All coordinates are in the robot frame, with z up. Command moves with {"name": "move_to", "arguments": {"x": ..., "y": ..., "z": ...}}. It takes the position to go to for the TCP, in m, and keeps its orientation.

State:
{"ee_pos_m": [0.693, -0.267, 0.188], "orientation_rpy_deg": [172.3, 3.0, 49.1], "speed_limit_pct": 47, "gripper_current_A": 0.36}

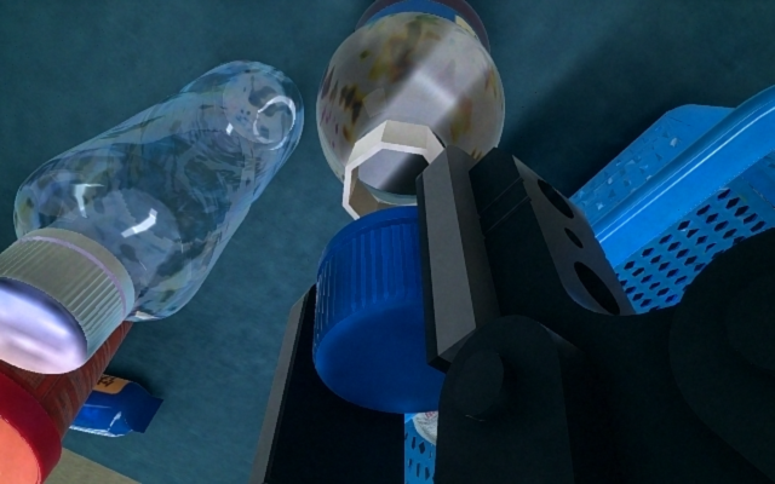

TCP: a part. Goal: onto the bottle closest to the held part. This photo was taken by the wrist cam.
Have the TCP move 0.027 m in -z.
{"name": "move_to", "arguments": {"x": 0.693, "y": -0.267, "z": 0.161}}
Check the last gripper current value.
0.36 A
